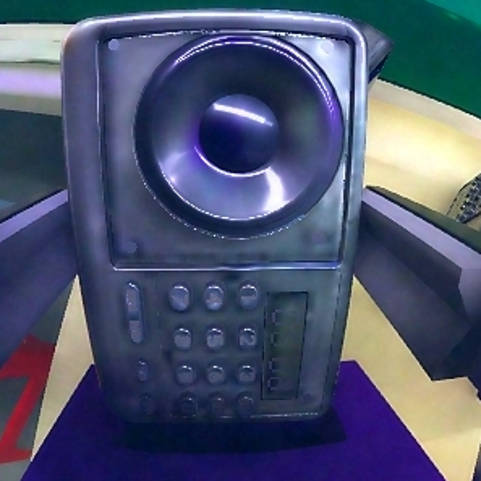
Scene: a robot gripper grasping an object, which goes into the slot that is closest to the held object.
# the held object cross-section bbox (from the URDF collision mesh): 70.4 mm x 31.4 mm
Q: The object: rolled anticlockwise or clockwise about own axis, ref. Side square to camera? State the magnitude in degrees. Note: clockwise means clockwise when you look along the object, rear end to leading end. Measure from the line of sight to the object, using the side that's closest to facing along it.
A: clockwise, 1.0 deg

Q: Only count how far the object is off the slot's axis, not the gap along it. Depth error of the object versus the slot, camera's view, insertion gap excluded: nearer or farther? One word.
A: farther

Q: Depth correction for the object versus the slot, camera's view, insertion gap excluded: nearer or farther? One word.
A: nearer

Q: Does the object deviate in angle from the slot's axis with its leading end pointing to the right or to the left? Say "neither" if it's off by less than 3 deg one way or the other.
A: neither

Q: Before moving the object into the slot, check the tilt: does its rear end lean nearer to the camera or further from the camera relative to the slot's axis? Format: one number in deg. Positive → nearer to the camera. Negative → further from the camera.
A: +9.8

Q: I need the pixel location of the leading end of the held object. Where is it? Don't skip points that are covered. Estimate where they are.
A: (217, 397)

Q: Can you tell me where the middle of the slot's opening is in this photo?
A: (228, 421)

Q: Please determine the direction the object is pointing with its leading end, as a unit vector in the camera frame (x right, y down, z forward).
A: [0.00, 0.93, 0.36]

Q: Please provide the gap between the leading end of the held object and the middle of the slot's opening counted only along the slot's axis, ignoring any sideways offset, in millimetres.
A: 6.0 mm

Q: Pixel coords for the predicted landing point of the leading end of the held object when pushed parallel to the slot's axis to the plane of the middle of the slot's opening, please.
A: (218, 412)

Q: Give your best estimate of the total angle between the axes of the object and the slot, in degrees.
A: 9.8 deg
